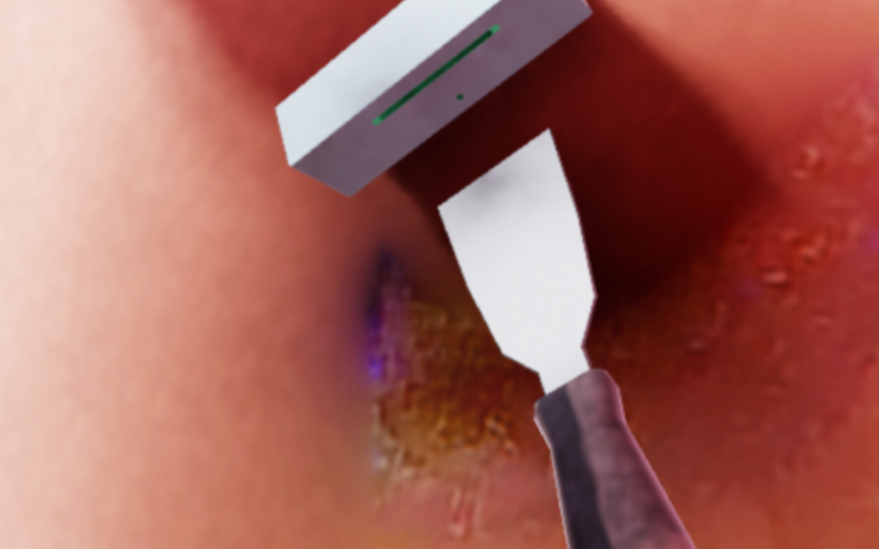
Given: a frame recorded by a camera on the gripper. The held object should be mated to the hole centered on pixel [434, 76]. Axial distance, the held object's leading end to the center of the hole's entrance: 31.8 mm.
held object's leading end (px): (492,169)
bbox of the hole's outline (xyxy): [379, 31, 491, 119]
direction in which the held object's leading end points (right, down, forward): [-0.25, -0.70, 0.67]
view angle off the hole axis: 45 degrees
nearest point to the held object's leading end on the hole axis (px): (461,141)
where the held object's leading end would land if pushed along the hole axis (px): (465,107)
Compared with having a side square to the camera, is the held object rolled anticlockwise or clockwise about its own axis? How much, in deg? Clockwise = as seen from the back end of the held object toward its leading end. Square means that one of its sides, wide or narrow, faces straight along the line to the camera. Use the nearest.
21 degrees anticlockwise
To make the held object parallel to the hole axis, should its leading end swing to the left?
yes
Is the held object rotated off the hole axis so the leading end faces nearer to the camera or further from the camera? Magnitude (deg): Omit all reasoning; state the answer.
9 degrees further
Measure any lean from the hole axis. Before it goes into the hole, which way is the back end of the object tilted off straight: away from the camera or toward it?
The back end is tilted 9° toward the camera.
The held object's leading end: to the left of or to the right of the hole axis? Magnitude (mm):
6.1 mm right
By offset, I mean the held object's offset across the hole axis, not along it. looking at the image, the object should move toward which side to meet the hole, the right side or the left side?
the left side
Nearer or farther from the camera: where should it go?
nearer
